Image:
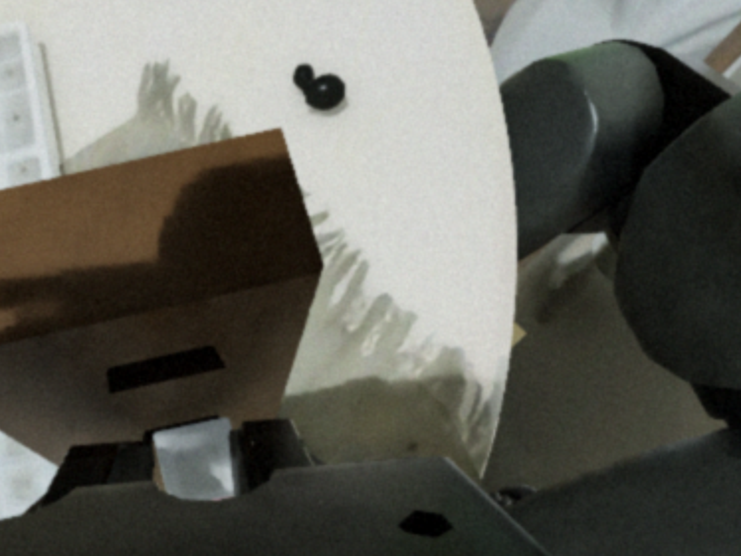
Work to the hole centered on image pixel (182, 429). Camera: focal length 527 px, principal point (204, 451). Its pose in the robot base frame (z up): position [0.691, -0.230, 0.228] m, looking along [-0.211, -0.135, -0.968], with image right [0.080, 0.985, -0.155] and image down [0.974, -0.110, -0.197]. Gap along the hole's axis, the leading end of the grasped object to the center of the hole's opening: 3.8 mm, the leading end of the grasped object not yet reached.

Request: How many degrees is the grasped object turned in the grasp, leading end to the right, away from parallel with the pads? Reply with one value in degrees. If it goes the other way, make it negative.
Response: -6

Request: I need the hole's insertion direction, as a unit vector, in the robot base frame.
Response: [-0.99, -0.14, 0.00]

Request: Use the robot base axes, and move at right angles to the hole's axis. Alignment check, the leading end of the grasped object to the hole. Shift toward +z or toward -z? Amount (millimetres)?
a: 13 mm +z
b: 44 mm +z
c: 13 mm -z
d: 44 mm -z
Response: c

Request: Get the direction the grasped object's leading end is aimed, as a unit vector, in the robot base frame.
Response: [-0.90, -0.07, 0.43]

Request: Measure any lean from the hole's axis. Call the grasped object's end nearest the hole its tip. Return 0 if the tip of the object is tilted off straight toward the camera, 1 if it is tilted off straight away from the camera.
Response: 0

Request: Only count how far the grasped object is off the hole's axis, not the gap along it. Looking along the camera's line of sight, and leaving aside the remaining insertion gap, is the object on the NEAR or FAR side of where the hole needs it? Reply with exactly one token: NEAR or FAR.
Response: NEAR

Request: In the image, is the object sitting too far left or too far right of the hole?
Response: Right

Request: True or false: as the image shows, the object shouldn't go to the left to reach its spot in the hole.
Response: False
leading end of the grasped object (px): (190, 427)
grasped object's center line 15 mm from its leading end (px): (206, 497)
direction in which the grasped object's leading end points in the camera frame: [-0.21, -0.95, -0.21]
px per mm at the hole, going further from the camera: 1.2
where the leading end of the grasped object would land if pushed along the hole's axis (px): (186, 409)
